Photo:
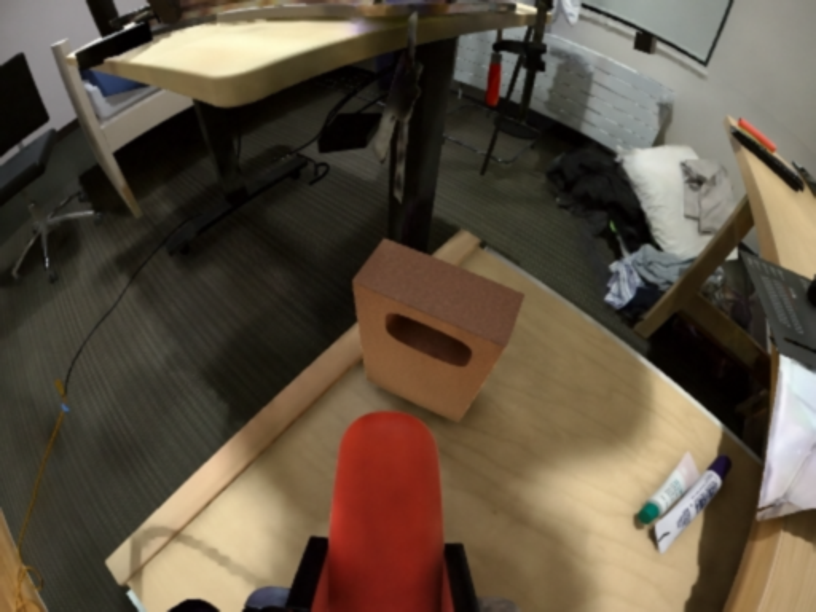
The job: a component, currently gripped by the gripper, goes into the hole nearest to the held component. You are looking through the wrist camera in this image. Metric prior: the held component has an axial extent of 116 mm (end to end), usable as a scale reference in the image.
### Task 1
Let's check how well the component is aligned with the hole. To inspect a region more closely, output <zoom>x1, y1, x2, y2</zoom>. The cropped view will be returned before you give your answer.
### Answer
<zoom>70, 142, 540, 612</zoom>
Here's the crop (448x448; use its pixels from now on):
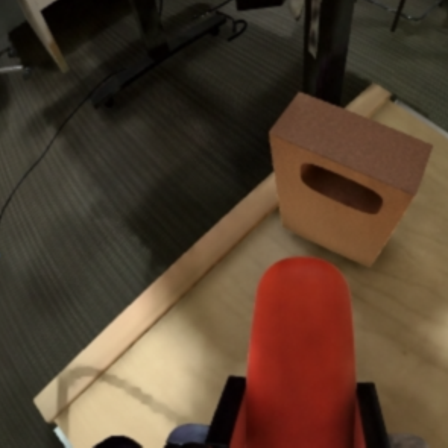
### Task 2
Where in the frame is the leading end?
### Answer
[304, 257]
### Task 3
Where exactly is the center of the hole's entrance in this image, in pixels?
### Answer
[340, 189]
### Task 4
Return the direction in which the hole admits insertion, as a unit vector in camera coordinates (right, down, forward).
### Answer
[0.44, -0.73, 0.52]
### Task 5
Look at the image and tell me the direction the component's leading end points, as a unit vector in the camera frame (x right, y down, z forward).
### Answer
[0.02, -0.92, 0.40]
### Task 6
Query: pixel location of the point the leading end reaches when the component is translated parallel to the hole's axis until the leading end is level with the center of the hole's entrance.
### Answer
[338, 194]
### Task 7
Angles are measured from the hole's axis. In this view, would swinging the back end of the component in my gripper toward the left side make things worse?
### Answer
No
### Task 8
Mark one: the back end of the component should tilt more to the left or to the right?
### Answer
left
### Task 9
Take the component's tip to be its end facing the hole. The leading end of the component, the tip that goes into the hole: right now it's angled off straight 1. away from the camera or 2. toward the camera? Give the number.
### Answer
2
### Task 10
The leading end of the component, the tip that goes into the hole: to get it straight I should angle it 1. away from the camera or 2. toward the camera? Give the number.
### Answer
1
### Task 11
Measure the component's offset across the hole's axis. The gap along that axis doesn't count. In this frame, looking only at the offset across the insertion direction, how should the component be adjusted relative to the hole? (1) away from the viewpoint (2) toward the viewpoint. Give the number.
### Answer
2
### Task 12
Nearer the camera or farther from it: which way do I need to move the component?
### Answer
Nearer the camera.
